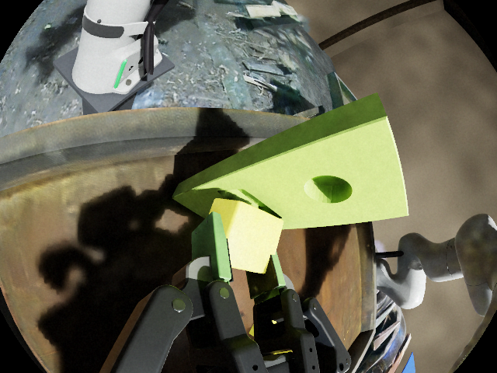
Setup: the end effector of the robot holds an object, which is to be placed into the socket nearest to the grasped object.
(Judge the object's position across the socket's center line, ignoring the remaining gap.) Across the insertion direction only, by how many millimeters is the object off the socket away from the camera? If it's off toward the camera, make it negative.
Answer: -6.6 mm
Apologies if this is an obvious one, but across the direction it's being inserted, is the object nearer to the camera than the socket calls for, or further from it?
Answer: nearer
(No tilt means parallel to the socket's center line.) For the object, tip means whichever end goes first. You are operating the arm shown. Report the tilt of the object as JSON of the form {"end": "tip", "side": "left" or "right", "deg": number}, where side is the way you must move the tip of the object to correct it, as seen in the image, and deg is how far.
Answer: {"end": "tip", "side": "right", "deg": 3}
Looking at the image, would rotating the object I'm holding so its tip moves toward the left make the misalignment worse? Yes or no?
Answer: Yes
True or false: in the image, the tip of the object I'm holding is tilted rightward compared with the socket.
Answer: False
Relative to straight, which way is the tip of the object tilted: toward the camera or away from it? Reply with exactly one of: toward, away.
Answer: toward
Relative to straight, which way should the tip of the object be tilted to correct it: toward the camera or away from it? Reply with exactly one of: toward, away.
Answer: away
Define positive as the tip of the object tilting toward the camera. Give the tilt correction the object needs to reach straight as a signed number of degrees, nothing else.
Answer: -12
